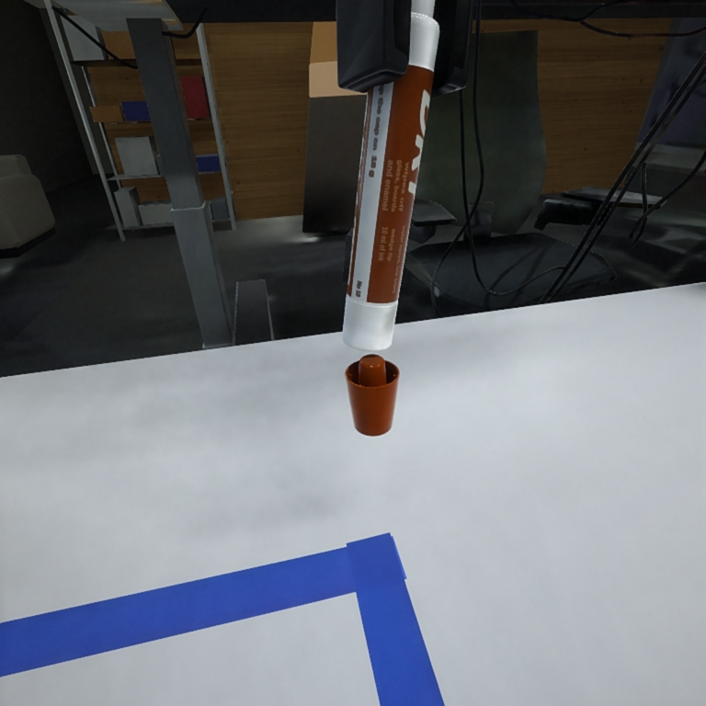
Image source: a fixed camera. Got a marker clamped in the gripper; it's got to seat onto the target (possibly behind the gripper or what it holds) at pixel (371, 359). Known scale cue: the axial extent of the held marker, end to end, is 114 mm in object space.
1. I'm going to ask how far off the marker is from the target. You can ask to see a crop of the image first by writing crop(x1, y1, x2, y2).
crop(300, 260, 430, 390)
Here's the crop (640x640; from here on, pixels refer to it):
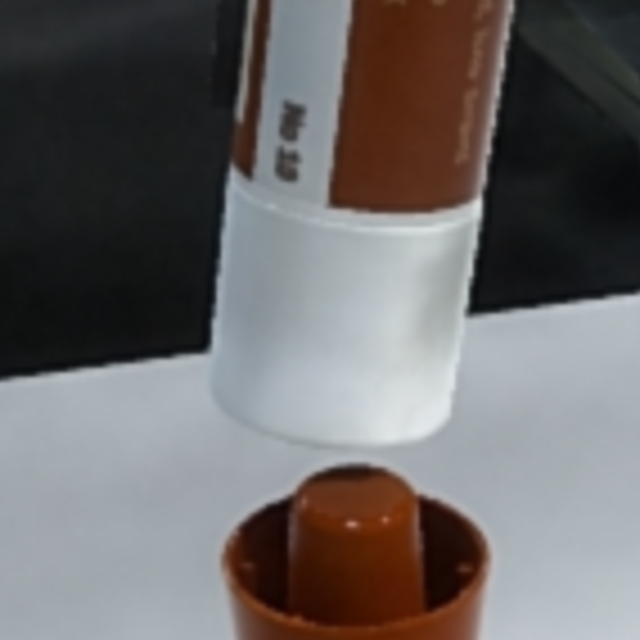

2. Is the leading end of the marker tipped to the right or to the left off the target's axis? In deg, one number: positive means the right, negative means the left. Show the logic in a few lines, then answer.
Leading end at (328, 399)
20 mm back along its center line: (362, 133)
If it were straight, that would be at (321, 139)
The difference has a component of 41.5 px to the right
At about 14.64 px/mm, that's 41.5 / 14.64 = 2.8 mm
Its tail end leans asin(2.8 / 20) = 8° that way, so its leading end points to the left
So: -8

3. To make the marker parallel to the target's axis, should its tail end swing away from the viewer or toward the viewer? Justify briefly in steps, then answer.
If it were straight, the marker would be seen about 61° from end-on
It's seen about 66° from end-on
Its tail end leans 66 - 61 = 5° away from the viewer, so its leading end points toward the viewer
So: Toward

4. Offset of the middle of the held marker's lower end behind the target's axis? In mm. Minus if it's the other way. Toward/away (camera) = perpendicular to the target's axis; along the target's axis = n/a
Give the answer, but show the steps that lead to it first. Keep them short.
Leading end at (328, 399), target at (354, 491)
Gap along the axis ≈ 2.6 mm
Pushed straight on, it lands at (328, 430)
Its miss has a component of 61.7 px away from the viewer
Scale that way ≈ 7.11 px/mm
Offset = 61.7 / 7.11 = 8.7 mm
So: 8.7

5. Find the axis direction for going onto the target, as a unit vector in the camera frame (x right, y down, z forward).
[0.04, 0.86, 0.50]

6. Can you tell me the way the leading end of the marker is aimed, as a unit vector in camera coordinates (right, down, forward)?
[-0.10, 0.89, 0.43]
